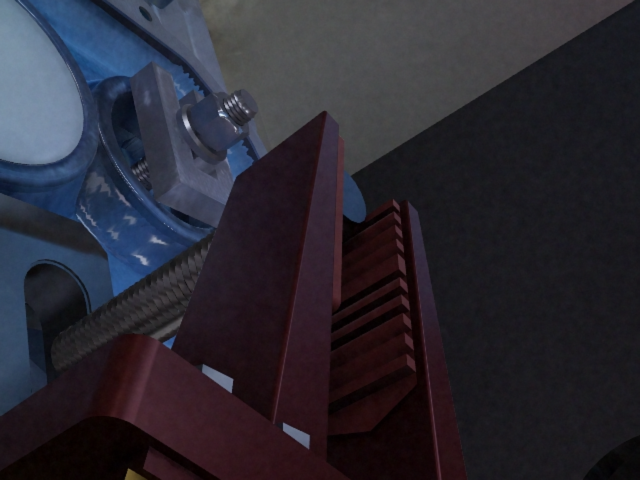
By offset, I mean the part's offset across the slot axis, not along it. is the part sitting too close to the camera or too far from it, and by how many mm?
too far from the camera, 1 mm

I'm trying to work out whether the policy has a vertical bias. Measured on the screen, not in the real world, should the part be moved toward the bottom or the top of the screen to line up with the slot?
Top

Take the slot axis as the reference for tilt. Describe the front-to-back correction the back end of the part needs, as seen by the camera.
Leaning away from the camera
